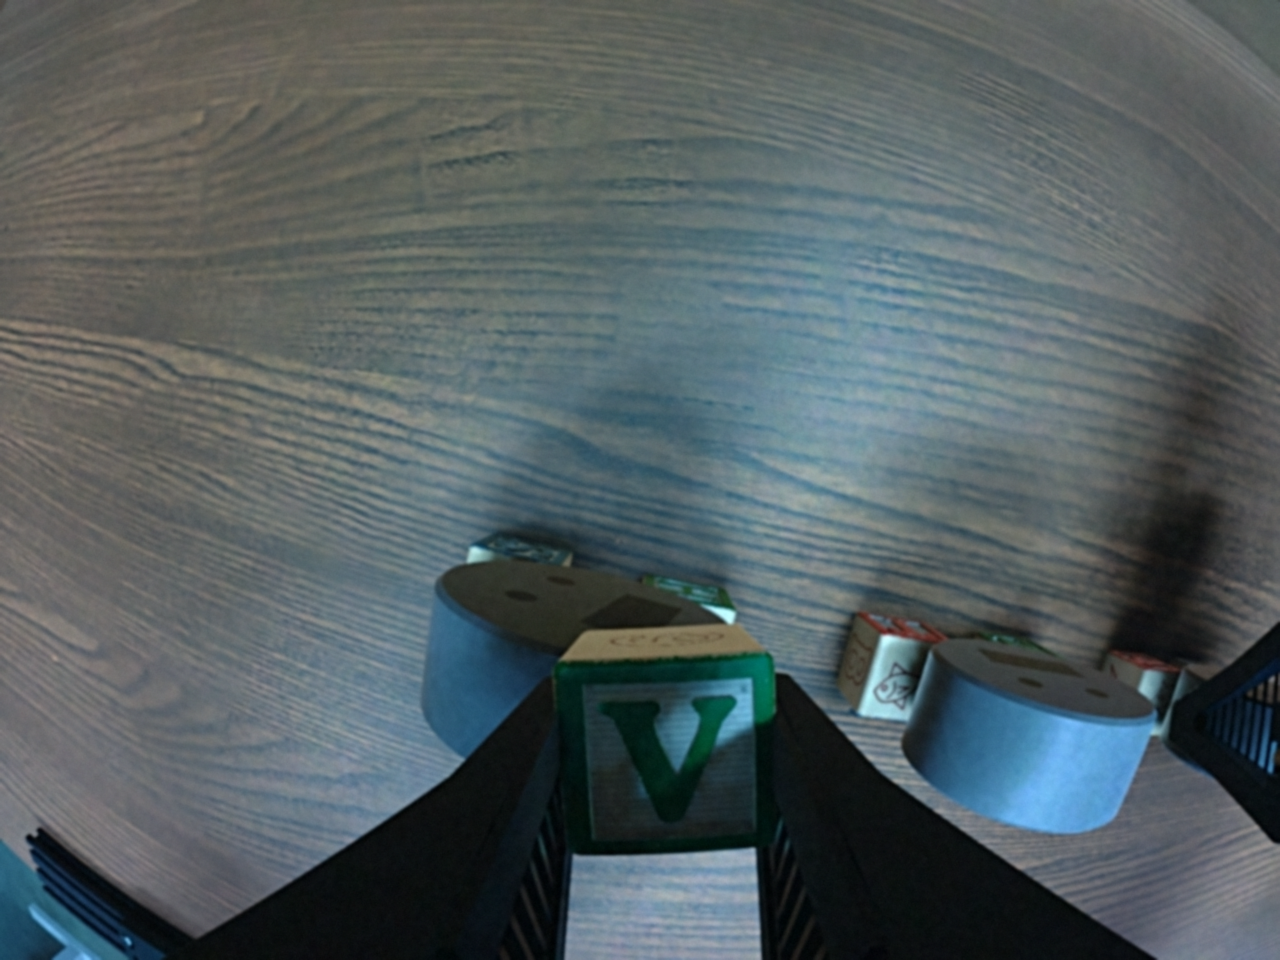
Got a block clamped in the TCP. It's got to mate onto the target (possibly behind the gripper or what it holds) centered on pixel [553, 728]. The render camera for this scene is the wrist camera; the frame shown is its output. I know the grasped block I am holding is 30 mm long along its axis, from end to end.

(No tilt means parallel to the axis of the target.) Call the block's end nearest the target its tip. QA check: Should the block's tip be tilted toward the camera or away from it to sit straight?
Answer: The tip should be tilted 9° toward the camera.

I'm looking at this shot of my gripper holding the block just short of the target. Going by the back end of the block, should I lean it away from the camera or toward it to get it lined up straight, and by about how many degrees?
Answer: Away from the camera, 9°

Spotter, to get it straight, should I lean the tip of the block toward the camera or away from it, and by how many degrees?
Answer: Toward the camera, 9°

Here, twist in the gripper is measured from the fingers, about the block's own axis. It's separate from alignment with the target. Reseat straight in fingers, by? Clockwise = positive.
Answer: +2°

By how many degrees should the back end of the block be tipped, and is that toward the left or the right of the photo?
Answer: 2°, toward the right.

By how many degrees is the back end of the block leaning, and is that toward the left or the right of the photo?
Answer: 2°, toward the left.

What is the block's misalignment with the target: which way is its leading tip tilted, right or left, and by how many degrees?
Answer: Right, 2 degrees

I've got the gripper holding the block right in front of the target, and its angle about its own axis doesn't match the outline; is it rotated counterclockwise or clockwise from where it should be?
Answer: It's rotated 15° counterclockwise from where it should be.

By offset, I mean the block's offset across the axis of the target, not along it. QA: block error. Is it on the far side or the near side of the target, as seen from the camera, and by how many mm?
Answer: Near side, 10.9 mm

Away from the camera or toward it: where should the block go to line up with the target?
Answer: Away from it

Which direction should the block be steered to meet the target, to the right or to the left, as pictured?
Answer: It should be steered to the left.
